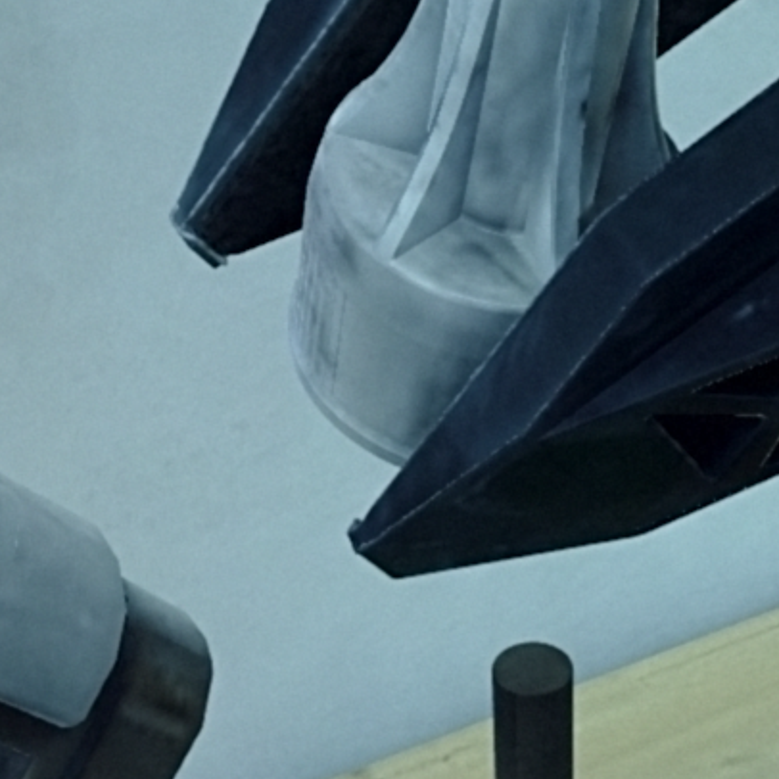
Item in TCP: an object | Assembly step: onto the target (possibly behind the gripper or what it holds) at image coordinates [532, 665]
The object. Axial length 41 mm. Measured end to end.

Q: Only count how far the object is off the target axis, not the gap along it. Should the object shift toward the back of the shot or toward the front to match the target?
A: Toward the back

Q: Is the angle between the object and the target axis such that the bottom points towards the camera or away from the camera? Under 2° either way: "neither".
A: Away

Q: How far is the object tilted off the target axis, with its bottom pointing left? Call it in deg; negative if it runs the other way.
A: +10

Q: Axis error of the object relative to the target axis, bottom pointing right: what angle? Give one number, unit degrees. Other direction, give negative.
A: -10

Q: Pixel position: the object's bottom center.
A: [476, 344]

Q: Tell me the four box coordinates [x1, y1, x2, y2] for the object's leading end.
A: [287, 210, 661, 489]

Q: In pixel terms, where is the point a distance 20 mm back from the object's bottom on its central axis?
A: [516, 142]

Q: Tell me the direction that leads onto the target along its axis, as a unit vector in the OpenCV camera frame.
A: [0.01, 0.76, 0.65]

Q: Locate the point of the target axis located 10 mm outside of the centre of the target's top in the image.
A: [529, 572]

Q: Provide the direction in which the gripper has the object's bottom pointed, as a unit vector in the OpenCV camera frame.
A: [-0.17, 0.59, 0.79]

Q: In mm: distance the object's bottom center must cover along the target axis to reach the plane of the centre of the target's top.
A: 34.3 mm

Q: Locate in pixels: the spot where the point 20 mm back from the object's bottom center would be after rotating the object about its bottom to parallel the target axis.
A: [466, 100]

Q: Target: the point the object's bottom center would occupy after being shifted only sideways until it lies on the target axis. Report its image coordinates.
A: [523, 318]

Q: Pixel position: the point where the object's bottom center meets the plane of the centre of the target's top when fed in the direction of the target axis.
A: [490, 693]
